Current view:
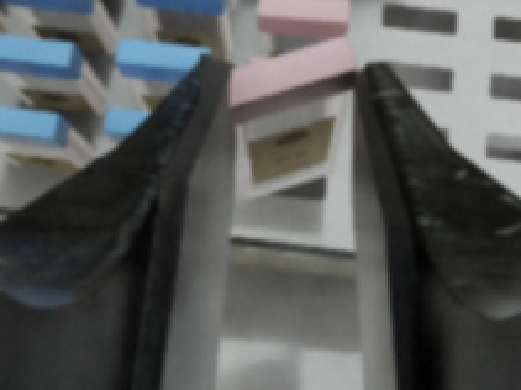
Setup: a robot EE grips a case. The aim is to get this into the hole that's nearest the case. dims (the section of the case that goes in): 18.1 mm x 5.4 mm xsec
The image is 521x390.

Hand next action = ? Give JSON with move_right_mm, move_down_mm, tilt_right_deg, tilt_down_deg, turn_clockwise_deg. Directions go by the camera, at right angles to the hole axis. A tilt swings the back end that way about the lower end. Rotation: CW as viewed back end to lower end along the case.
{"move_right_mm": -0.1, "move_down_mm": -3.2, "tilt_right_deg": -1, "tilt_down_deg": 0, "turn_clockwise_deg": 25}
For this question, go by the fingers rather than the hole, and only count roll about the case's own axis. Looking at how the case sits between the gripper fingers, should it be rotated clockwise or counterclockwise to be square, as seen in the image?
Clockwise
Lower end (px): (286, 174)
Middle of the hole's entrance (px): (287, 183)
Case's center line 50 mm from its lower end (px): (287, 113)
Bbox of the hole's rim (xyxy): [247, 167, 327, 200]
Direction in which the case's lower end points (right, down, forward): [-0.01, 0.34, 0.94]
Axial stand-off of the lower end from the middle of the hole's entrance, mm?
Hard to tell when looking along the axis: probably 11 to 37 mm. A side view would settle it.
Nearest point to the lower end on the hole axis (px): (285, 158)
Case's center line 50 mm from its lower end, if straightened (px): (283, 114)
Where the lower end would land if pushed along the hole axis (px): (287, 198)
